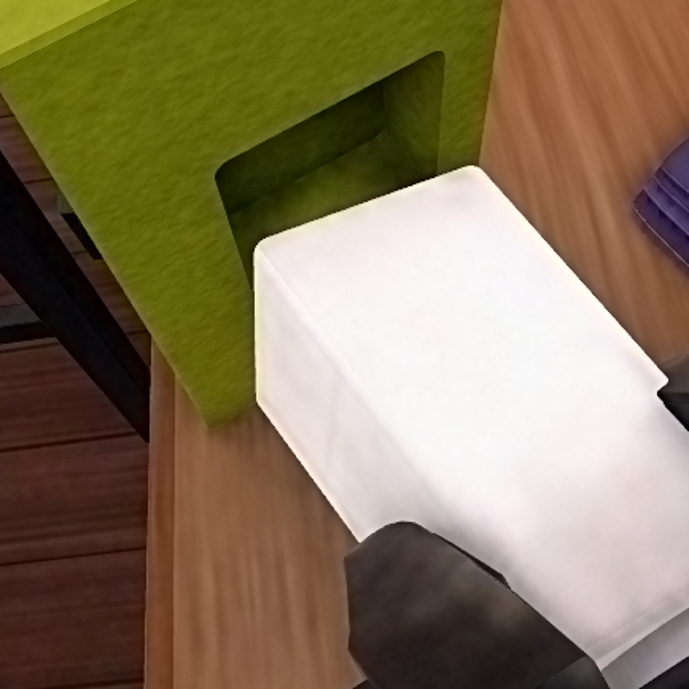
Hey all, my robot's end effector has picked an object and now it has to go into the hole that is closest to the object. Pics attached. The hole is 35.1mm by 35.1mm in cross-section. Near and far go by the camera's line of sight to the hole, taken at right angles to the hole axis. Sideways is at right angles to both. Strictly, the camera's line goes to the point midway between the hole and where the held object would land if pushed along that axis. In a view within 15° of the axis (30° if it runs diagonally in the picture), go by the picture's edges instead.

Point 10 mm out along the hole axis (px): [376, 232]
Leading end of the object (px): [357, 285]

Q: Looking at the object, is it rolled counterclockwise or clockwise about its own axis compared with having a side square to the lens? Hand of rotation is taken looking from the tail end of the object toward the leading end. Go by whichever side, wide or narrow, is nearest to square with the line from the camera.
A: Clockwise

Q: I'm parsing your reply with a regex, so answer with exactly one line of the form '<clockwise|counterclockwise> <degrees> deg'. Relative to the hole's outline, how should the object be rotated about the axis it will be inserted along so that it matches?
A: counterclockwise 14 deg
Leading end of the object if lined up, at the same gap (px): [392, 253]
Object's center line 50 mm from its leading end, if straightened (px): [595, 618]
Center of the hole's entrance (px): [339, 183]
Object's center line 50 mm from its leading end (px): [611, 601]
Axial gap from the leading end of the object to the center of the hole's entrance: 14.1 mm
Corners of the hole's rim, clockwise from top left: [211, 169], [446, 44], [435, 194], [253, 295]

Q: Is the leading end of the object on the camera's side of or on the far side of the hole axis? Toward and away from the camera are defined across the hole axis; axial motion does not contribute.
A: Far side

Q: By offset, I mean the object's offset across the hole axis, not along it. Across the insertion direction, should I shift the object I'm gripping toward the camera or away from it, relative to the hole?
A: I should shift it toward the camera.

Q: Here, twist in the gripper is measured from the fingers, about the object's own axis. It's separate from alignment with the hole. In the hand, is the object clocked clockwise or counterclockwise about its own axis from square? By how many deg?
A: Clockwise, 14°

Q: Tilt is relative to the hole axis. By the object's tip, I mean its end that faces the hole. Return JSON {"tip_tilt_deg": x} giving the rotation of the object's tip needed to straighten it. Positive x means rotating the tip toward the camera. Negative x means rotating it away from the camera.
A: {"tip_tilt_deg": 9}

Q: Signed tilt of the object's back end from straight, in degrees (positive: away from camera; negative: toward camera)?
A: -9°
